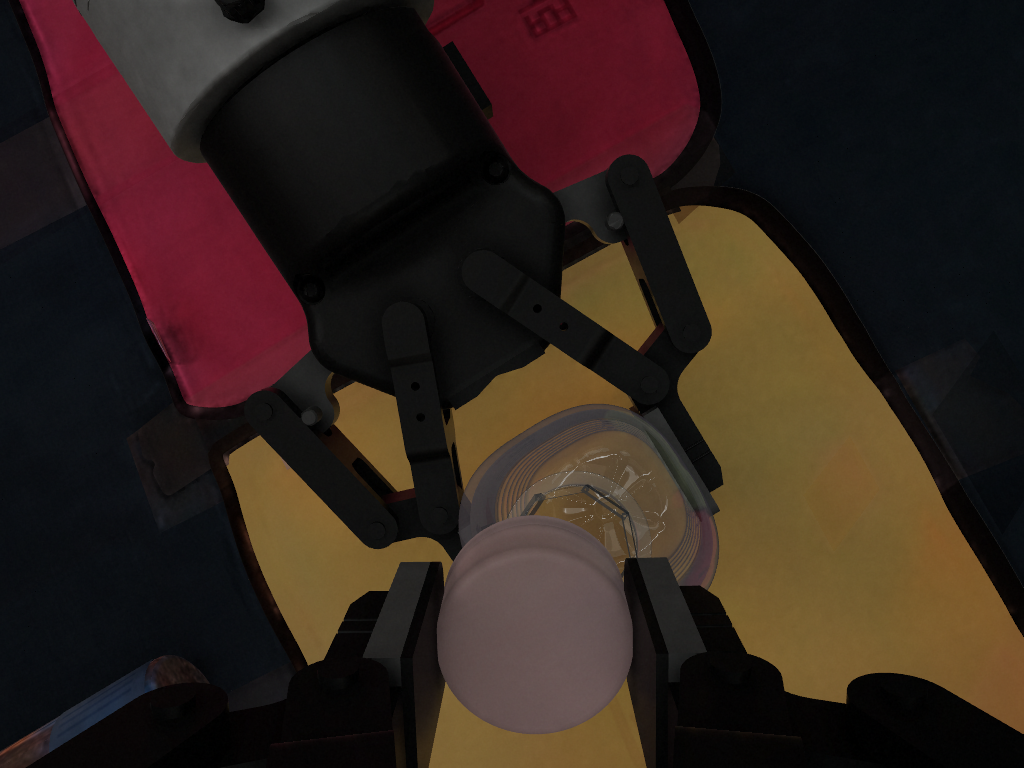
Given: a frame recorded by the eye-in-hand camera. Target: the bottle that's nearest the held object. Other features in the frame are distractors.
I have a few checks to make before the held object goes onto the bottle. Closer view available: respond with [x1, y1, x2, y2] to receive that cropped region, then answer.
[400, 350, 810, 760]
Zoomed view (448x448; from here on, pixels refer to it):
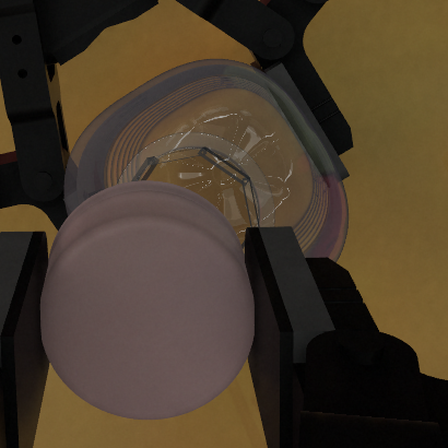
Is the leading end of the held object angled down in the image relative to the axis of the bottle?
No
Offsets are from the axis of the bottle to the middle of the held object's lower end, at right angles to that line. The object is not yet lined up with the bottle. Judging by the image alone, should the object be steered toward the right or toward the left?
Toward the right
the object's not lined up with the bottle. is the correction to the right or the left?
to the right
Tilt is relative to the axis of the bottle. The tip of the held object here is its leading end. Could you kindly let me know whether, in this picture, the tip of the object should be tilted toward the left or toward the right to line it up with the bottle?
The tip should be tilted toward the right.
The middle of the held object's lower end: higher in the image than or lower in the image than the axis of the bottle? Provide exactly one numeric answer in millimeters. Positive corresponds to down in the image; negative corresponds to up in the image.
+7
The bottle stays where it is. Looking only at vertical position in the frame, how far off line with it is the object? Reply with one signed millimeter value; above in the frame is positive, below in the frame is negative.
-7 mm
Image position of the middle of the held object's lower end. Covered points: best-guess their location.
[146, 275]
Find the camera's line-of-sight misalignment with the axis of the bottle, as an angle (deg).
6
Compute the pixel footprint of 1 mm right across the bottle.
5.5
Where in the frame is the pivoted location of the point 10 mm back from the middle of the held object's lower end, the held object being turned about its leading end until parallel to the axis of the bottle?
[138, 284]
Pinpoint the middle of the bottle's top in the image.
[187, 220]
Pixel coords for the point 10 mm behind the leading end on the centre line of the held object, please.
[146, 302]
